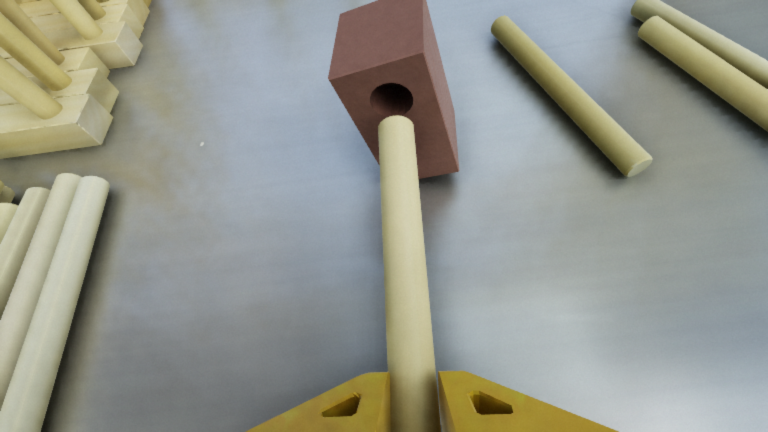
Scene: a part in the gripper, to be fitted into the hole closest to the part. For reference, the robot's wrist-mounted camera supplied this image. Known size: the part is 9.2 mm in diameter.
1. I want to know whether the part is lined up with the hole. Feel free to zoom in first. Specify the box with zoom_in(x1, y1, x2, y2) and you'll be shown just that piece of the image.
zoom_in(310, 20, 550, 260)
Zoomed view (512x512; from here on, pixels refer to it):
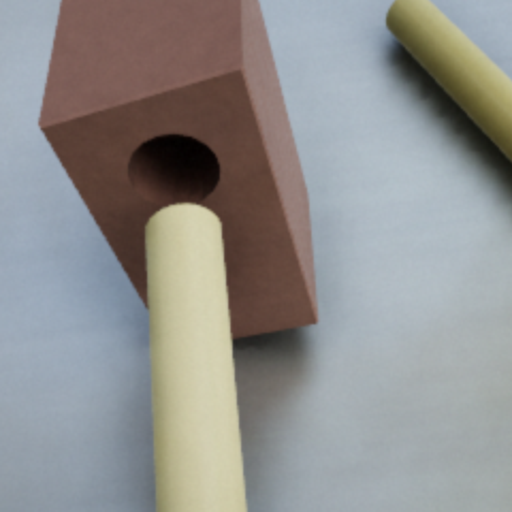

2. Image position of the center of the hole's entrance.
(173, 172)

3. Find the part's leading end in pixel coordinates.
(182, 225)

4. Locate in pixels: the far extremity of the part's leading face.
(181, 249)

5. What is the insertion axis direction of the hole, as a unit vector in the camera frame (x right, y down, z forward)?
[0.04, -0.86, 0.51]

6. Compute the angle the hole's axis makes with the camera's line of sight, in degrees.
42

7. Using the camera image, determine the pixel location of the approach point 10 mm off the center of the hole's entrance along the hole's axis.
(171, 231)

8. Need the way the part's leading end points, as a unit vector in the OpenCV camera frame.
[-0.04, -0.91, 0.41]

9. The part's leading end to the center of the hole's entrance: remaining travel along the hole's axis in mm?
8.4 mm

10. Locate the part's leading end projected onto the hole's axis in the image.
(171, 221)

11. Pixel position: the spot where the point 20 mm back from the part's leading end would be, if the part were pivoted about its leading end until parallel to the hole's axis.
(177, 361)

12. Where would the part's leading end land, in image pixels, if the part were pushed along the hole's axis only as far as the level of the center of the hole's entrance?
(184, 177)

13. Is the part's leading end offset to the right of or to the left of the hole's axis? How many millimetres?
1.3 mm right

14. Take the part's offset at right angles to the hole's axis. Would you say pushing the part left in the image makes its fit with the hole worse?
No

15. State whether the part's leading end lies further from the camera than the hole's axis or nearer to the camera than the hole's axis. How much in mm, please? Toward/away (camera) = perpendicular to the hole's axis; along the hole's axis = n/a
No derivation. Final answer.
0.7 mm further

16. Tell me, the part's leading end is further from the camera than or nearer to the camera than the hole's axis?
further

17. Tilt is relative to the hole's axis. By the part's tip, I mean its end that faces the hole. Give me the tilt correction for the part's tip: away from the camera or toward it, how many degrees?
Away from the camera, 6°

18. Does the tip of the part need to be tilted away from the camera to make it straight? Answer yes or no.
yes

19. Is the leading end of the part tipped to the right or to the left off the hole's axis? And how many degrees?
5° left
